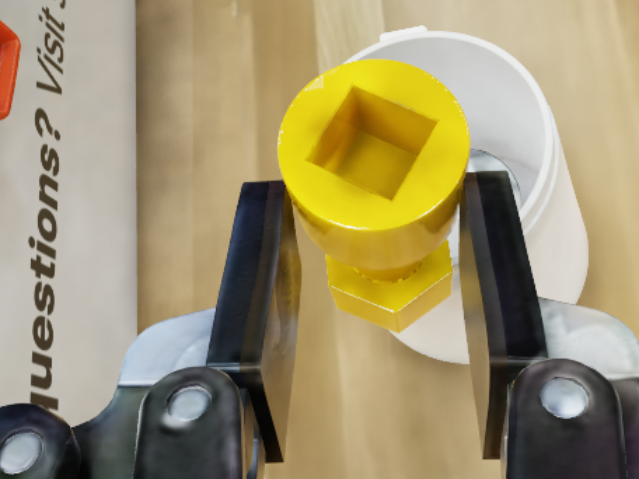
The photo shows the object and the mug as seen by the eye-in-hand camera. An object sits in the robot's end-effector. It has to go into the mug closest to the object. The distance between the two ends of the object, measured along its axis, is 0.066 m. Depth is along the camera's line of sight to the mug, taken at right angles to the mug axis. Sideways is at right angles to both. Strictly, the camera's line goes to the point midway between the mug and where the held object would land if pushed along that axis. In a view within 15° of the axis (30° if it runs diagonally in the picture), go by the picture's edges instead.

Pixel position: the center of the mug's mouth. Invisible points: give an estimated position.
x=415, y=145
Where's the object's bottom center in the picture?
x=390, y=271
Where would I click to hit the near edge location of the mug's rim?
x=479, y=245
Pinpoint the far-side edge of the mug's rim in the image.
x=359, y=59
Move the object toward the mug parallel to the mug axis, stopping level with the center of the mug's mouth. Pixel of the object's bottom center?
x=394, y=276
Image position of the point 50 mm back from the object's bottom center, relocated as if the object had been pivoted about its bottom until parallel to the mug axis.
x=319, y=181
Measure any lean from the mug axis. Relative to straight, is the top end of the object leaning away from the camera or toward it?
It leans 7 degrees toward the camera.
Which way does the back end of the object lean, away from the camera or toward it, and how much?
Toward the camera, 7 degrees.
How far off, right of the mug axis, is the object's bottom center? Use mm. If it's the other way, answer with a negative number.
-19.8
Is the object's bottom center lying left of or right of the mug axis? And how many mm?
Left, 19.8 mm
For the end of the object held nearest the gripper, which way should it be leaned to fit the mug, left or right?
left
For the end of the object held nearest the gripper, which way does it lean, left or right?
right
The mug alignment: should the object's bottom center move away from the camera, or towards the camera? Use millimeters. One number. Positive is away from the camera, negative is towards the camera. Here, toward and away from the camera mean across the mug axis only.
25.9
